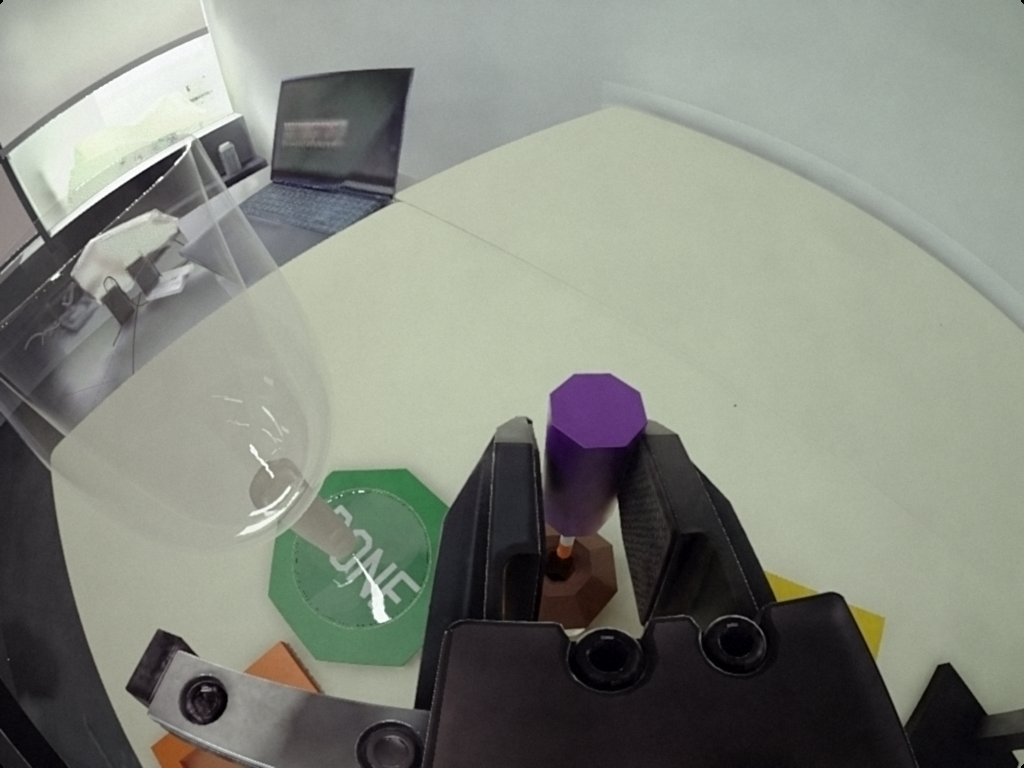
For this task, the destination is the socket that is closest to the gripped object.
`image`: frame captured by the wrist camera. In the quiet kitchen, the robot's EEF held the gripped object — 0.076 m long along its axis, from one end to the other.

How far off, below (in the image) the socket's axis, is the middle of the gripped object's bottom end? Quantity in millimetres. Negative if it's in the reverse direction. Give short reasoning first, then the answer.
Leading end at [563, 553], socket at [559, 564]
Gap along the axis ≈ 7.4 mm
Pushed straight in, it lands at [561, 559]
Its miss has a component of 5.7 px up in the image
Scale that way ≈ 2.76 px/mm
Offset = 5.7 / 2.76 = 2.1 mm
=> -2.1
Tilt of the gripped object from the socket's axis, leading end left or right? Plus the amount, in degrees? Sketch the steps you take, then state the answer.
Leading end at [563, 553]
50 mm back along its center line: [582, 478]
If it were straight, that would be at [580, 496]
The difference has a component of 3.3 px right
At about 4.31 px/mm, that's 3.3 / 4.31 = 0.8 mm
Its back end leans asin(0.8 / 50) = 1° that way, so its leading end points left
=> Left, 1°
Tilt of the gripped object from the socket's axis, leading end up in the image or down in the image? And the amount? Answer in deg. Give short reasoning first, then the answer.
Leading end at [563, 553]
50 mm back along its center line: [582, 478]
If it were straight, that would be at [580, 496]
The difference has a component of 19.0 px up in the image
At about 3.98 px/mm, that's 19.0 / 3.98 = 4.8 mm
Its back end leans asin(4.8 / 50) = 6° that way, so its leading end points down in the image
=> Down, 6°
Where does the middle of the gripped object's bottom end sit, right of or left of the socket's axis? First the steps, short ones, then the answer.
Leading end at [563, 553], socket at [559, 564]
Gap along the axis ≈ 7.4 mm
Pushed straight in, it lands at [561, 559]
Its miss has a component of 2.9 px right
Scale that way ≈ 2.91 px/mm
Offset = 2.9 / 2.91 = 1.0 mm
=> Right
